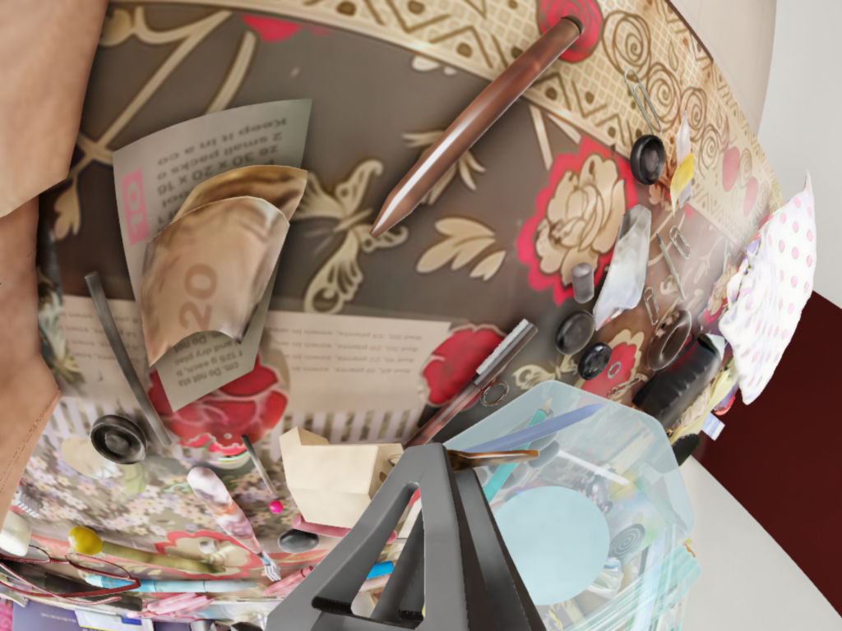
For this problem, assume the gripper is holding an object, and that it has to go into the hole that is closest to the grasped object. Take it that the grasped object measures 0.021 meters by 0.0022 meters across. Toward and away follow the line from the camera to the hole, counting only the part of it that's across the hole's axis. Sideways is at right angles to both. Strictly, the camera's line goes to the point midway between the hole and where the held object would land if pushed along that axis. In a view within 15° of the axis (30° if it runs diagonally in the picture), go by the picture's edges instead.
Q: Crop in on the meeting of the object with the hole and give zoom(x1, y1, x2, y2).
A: zoom(340, 330, 610, 600)
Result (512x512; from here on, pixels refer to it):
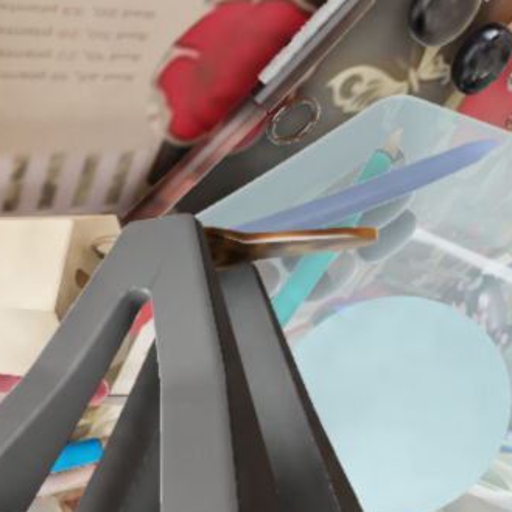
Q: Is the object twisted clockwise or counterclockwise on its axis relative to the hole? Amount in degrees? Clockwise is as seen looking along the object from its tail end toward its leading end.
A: Counterclockwise, 2°
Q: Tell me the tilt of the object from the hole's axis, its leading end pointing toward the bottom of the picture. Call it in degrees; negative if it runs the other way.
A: 0
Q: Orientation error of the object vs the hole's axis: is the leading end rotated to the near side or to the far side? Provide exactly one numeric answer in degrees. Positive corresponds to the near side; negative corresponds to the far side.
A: 0
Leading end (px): [94, 252]
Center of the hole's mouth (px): [101, 295]
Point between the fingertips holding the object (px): [193, 243]
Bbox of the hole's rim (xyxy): [74, 269, 124, 318]
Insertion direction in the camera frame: [-0.92, 0.18, 0.35]
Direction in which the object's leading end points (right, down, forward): [-0.92, 0.18, 0.35]
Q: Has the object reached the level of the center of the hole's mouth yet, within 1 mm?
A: Yes
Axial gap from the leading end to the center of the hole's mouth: 0.3 mm
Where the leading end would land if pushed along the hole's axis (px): [93, 252]
